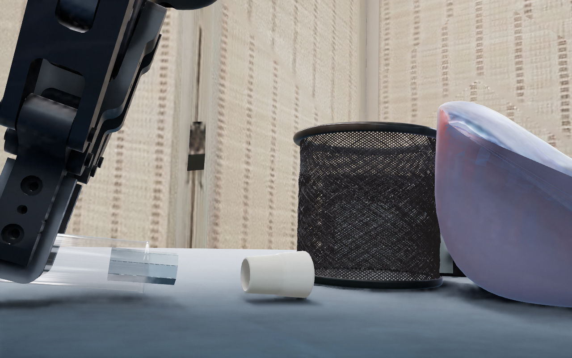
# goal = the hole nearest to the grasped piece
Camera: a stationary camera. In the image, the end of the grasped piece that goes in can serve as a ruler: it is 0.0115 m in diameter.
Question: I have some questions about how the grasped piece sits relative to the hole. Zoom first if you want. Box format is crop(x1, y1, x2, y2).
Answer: crop(40, 128, 270, 358)
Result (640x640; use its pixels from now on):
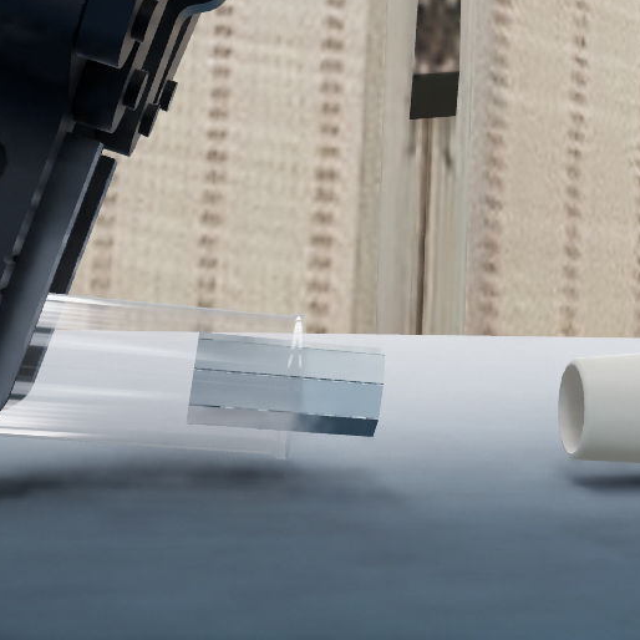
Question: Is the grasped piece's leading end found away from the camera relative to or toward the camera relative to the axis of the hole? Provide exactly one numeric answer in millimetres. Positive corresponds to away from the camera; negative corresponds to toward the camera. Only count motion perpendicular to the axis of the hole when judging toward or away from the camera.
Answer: -0.9
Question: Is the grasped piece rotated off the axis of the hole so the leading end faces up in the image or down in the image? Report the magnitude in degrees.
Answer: 5° down
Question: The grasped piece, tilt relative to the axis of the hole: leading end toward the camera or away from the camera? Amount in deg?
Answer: 3° toward
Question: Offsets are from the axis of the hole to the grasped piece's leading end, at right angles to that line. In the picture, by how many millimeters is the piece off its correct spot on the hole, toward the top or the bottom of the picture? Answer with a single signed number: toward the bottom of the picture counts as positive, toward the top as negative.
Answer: -2.5 mm
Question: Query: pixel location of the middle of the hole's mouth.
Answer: (571, 408)
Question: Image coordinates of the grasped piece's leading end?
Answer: (377, 392)
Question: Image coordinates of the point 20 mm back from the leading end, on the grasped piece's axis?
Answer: (227, 380)
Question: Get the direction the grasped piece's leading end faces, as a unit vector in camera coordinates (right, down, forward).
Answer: [0.94, 0.14, 0.30]
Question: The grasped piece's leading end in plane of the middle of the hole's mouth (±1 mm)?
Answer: No
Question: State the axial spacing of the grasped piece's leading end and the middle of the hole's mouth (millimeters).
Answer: 28.3
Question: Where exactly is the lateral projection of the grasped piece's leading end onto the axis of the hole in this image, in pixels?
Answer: (375, 410)
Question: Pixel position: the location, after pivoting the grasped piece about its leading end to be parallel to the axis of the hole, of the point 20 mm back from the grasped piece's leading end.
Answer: (226, 393)
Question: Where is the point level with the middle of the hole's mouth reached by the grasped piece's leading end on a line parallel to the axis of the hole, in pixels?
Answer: (573, 391)
